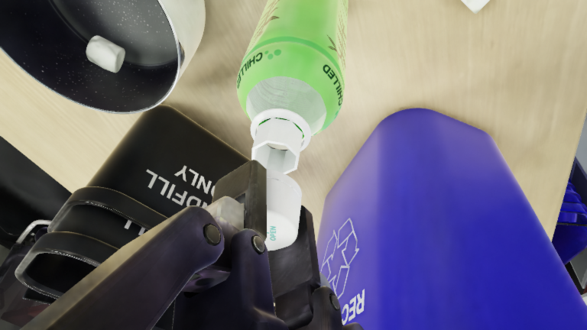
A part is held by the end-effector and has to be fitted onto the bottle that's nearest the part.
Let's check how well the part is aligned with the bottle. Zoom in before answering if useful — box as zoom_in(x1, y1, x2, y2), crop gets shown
zoom_in(190, 90, 340, 240)
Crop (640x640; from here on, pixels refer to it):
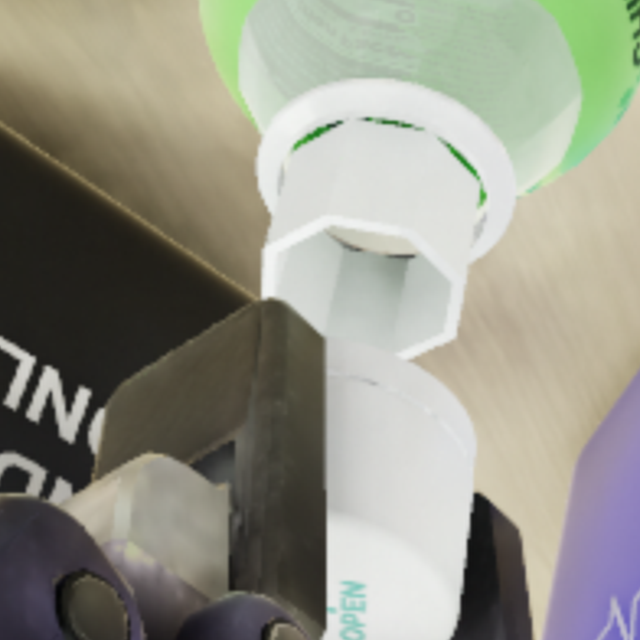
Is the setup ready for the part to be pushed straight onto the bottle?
Not yet. Shift the part 5.2 mm away from the camera. Then slide it straight on.
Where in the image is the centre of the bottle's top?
[361, 293]
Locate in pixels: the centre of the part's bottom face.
[329, 433]
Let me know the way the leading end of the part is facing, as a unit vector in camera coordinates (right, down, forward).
[0.10, -0.72, 0.69]
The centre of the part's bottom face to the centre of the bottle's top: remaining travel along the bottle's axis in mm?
24.9 mm
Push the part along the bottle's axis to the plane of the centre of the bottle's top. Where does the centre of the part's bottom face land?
[367, 262]
